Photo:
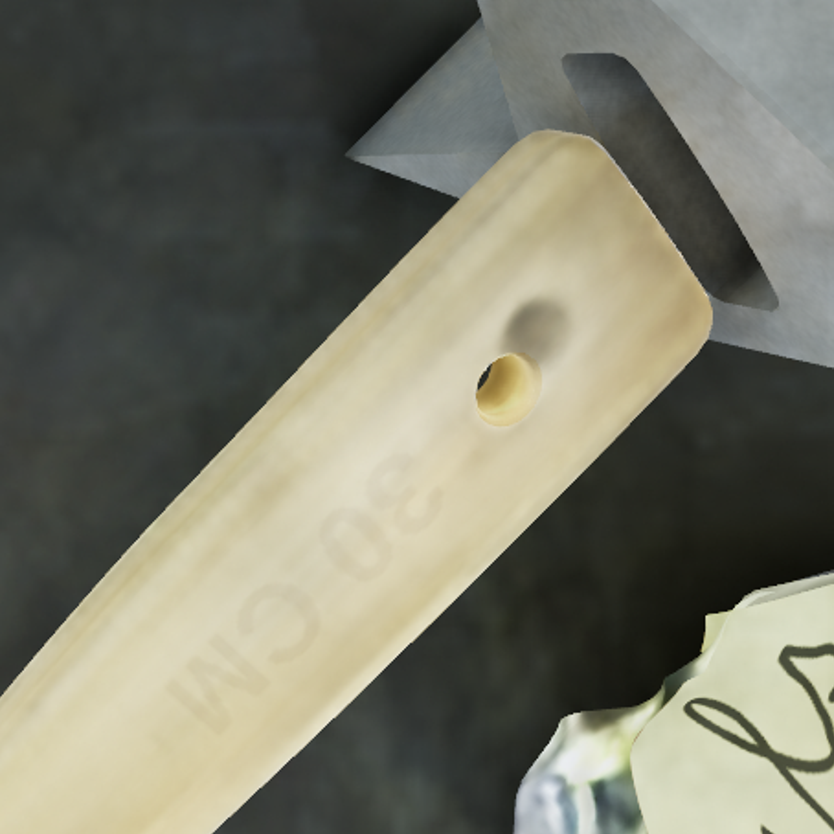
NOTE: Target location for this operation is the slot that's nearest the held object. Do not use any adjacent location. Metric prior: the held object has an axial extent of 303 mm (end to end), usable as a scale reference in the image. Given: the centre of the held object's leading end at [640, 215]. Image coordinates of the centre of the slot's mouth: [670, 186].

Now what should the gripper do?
Tilt the held object's rear end 4° nearer to the camera, pivoting on its leading end. Move the held object 0.002 m nearer to the camera. Then push it straight in.
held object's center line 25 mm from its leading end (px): [437, 421]
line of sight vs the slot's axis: 67°
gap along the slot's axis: 0.003 m
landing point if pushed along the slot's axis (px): [665, 191]
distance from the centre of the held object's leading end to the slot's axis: 0.002 m
